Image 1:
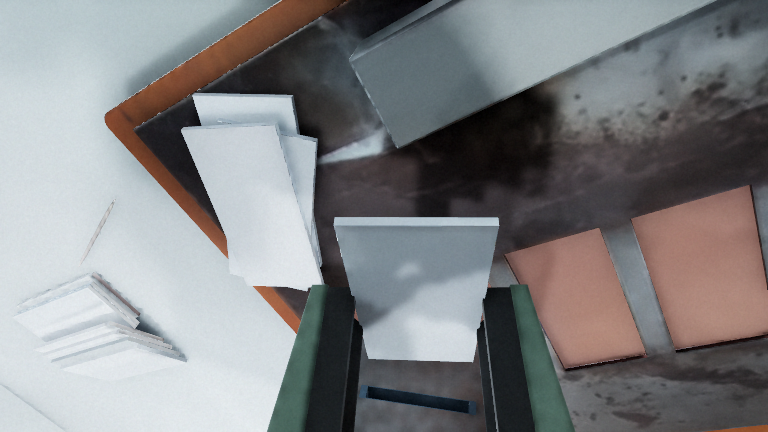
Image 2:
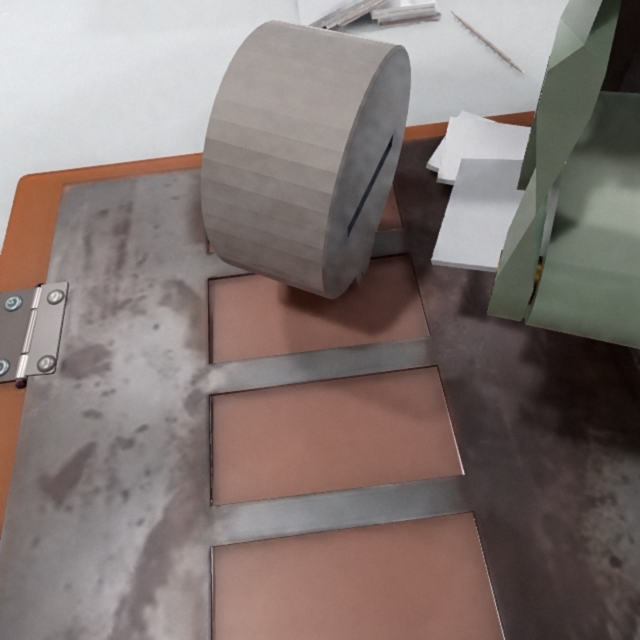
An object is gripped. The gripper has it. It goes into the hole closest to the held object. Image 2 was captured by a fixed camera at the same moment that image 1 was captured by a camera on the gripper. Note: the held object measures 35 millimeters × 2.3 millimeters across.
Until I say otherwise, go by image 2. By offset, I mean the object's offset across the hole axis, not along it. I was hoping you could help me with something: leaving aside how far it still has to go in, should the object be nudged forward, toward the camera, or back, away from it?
forward
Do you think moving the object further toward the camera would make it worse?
No
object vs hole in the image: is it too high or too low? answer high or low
low
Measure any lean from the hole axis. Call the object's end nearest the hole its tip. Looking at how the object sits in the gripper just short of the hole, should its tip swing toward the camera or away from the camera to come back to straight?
Its tip should swing 10° toward the camera.
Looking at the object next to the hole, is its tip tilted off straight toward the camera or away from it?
Its tip is tilted off away from the camera.
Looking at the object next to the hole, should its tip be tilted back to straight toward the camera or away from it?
Its tip should be tilted back toward the camera.
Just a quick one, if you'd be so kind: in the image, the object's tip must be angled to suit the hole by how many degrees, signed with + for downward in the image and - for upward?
-11°
